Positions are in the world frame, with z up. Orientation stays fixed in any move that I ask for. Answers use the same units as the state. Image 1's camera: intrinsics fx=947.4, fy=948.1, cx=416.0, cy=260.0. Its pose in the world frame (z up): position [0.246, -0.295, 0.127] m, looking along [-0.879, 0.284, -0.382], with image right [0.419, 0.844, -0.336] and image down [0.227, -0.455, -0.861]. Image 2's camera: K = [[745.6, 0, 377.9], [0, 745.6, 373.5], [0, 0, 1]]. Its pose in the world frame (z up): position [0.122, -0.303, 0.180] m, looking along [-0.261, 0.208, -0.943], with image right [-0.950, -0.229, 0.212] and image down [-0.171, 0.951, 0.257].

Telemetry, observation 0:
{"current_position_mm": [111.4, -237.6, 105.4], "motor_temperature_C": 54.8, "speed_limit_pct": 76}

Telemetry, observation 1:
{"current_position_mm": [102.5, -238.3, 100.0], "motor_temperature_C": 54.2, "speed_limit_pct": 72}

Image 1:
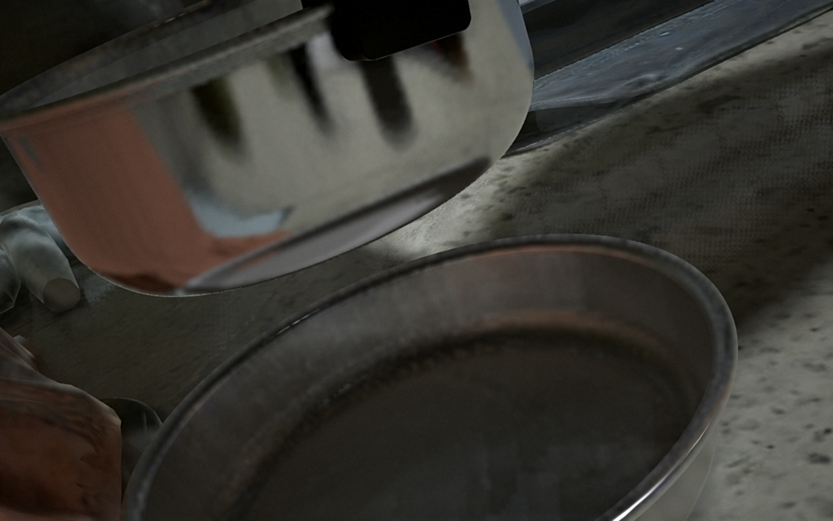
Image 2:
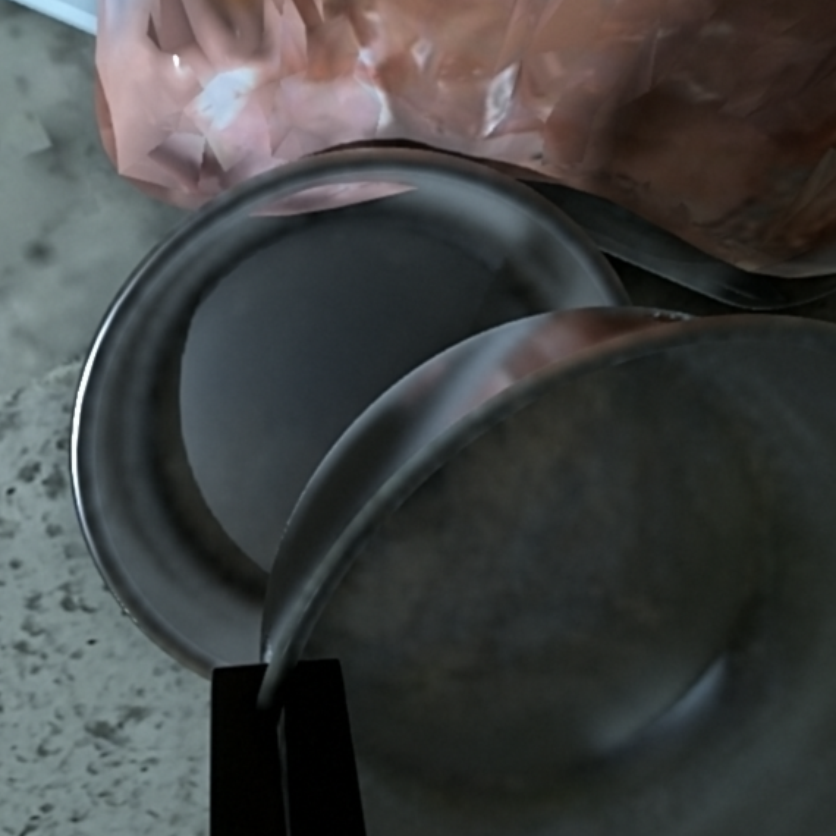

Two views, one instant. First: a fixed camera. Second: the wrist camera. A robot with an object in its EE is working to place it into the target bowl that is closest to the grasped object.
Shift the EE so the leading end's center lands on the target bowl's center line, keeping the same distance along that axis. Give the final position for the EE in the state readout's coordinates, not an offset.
[123.9, -242.0, 100.0]

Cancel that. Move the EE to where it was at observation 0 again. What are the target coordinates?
[111.4, -237.6, 105.4]

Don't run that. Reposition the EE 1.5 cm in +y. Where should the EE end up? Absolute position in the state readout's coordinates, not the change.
[102.5, -223.3, 100.0]
